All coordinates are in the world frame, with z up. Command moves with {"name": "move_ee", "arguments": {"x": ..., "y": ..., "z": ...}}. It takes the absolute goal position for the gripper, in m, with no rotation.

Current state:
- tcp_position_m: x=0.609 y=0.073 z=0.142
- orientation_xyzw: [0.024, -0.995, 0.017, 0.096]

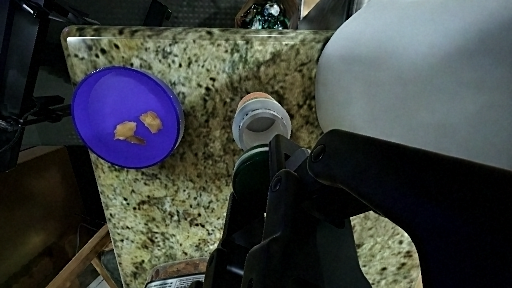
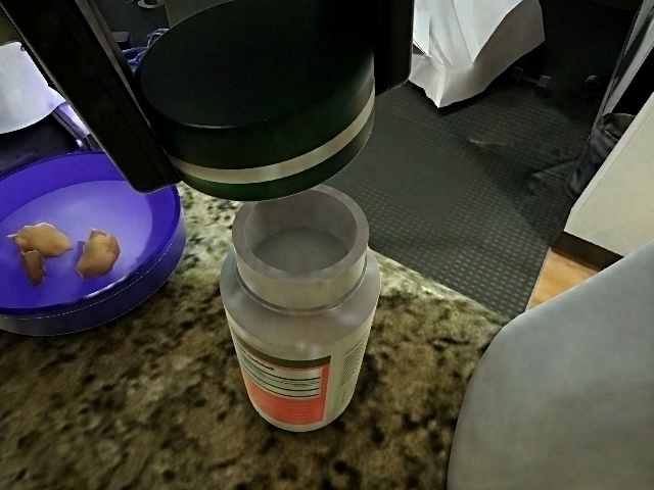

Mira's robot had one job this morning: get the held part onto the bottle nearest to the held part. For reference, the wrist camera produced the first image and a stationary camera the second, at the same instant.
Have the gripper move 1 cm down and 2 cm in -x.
{"name": "move_ee", "arguments": {"x": 0.589, "y": 0.073, "z": 0.132}}
